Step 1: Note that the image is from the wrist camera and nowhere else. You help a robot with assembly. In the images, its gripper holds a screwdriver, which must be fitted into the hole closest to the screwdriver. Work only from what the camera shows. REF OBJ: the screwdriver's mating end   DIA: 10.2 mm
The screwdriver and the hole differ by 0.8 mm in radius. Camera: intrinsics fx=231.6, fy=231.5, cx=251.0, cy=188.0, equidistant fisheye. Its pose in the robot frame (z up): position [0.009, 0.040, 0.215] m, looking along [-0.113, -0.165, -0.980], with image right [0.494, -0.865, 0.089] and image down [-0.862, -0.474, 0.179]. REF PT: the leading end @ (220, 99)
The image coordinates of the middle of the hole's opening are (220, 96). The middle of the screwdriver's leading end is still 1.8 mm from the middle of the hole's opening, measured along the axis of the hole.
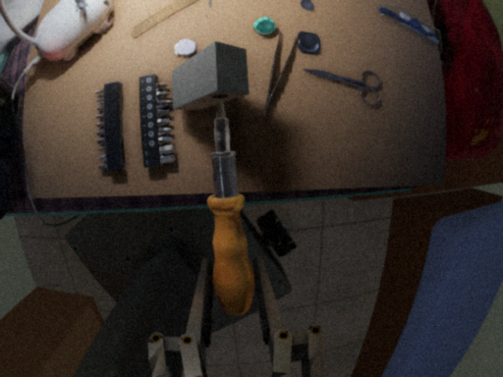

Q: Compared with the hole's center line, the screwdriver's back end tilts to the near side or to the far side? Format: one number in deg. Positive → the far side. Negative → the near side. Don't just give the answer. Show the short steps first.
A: If it were straight, the screwdriver would be seen about 78° from end-on
It's seen about 79° from end-on
Its back end leans 79 - 78 = 1° to the far side, so its leading end points to the near side
=> 1
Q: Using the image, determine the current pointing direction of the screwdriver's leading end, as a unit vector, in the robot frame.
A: [0.84, 0.54, 0.02]
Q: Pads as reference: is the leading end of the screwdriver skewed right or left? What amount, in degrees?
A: 1 degree left
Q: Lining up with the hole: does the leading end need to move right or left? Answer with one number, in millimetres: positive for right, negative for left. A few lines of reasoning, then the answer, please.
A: Leading end at (220, 99), hole at (220, 96)
Gap along the axis ≈ 1.8 mm
Pushed straight in, it lands at (220, 97)
Its miss has a component of 0.0 px right
Scale that way ≈ 1.41 px/mm
Offset = 0.0 / 1.41 = 0.0 mm
=> 0.0
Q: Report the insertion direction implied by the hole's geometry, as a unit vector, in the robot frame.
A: [0.83, 0.55, 0.00]
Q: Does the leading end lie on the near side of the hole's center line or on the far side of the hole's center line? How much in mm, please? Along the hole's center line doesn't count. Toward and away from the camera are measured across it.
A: Unclear from this view: probably between 7.0 mm to the near side and 7.0 mm to the far side. I'd look again from closer, or from another side.
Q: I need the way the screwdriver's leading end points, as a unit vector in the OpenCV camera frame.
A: [-0.05, -0.98, -0.20]
